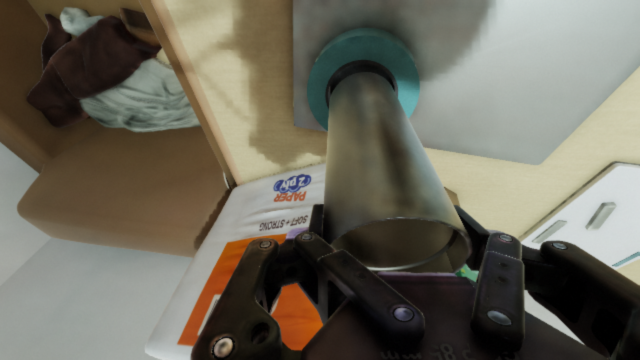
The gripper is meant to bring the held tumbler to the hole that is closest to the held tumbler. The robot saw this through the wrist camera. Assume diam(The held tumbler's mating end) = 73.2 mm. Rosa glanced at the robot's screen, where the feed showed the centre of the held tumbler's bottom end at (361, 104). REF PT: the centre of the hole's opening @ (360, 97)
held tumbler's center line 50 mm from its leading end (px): (366, 128)
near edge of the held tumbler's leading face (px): (364, 71)
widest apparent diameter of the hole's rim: 67 px
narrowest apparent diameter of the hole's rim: 62 px
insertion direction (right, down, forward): [0.17, -0.71, 0.68]
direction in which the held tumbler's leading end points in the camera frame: [0.03, -0.68, 0.73]
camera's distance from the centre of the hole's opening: 29.4 cm
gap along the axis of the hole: 9 mm
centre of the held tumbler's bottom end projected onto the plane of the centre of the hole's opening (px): (361, 100)
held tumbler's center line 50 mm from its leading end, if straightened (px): (359, 130)

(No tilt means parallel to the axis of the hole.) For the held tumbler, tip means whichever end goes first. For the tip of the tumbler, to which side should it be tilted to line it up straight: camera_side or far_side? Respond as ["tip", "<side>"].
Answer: ["tip", "camera_side"]

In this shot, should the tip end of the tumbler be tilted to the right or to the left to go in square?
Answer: It should be tilted to the right.

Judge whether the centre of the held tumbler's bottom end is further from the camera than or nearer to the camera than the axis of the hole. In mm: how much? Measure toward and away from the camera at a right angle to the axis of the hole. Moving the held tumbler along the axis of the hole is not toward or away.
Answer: further, 4 mm
